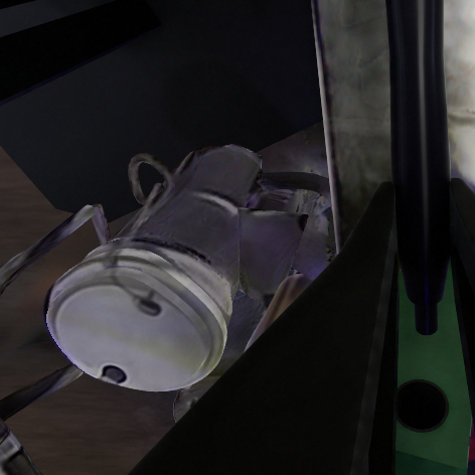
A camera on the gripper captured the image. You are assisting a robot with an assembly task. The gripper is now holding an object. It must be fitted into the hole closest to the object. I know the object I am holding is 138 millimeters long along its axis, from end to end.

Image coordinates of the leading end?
[426, 326]

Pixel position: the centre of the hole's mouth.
[420, 404]

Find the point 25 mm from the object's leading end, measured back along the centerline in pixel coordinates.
[423, 237]

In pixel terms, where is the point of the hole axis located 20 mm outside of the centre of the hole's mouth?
[424, 347]

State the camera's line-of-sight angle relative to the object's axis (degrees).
46 deg

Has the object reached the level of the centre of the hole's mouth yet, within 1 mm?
No

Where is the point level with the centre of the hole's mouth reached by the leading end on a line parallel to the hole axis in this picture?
[421, 405]

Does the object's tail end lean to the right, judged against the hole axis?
No

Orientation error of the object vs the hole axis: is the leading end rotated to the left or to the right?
Right

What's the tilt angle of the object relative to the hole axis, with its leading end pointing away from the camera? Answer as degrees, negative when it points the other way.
-2

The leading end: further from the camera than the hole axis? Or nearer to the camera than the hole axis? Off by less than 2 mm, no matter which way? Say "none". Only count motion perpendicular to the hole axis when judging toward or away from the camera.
none

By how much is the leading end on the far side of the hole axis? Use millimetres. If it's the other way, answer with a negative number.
-0.2
